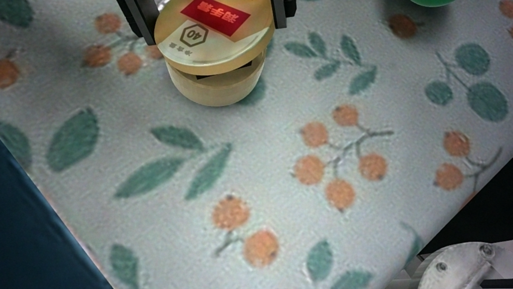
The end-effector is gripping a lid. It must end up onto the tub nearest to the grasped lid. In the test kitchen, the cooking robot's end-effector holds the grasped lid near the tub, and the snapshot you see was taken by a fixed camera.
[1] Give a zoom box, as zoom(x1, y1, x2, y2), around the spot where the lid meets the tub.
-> zoom(140, 0, 340, 200)
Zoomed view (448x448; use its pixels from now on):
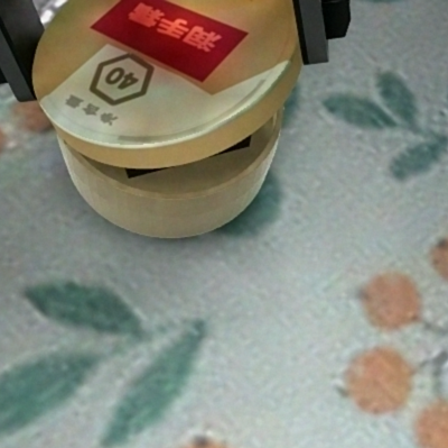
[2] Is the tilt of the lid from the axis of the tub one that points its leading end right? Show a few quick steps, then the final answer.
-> Leading end at [173, 66]
10 mm back along its center line: [163, 38]
If it were straight, that would be at [173, 42]
The difference has a component of 10.8 px left
At about 3.75 px/mm, that's 10.8 / 3.75 = 2.9 mm
Its tail end leans asin(2.9 / 10) = 17° that way, so its leading end points right
So: Yes
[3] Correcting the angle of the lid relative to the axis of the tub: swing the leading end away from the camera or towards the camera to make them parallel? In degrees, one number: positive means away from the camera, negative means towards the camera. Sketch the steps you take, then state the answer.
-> Leading end at [173, 66]
10 mm back along its center line: [163, 38]
If it were straight, that would be at [173, 42]
The difference has a component of 5.0 px away from the camera
At about 3.03 px/mm, that's 5.0 / 3.03 = 1.7 mm
Its tail end leans asin(1.7 / 10) = 10° that way, so its leading end points towards the camera
So: +10
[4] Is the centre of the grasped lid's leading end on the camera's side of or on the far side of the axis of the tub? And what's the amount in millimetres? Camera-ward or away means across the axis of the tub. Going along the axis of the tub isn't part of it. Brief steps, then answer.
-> Leading end at [173, 66], tub at [169, 97]
Gap along the axis ≈ 13.2 mm
Pushed straight on, it lands at [172, 95]
Its miss has a component of 1.7 px away from the camera
Scale that way ≈ 2.85 px/mm
Offset = 1.7 / 2.85 = 0.6 mm
So: 0.6 mm to the far side
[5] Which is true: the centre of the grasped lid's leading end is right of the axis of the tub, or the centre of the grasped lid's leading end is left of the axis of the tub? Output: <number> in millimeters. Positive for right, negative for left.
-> +0.8
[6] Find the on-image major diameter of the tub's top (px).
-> 231
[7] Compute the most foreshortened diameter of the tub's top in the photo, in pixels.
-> 191
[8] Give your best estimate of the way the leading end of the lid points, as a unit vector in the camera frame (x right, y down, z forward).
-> [0.18, 0.50, 0.85]
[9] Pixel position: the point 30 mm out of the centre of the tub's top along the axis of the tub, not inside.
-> [171, 26]
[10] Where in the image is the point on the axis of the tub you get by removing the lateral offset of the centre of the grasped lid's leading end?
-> [170, 68]
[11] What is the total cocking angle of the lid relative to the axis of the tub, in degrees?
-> 19
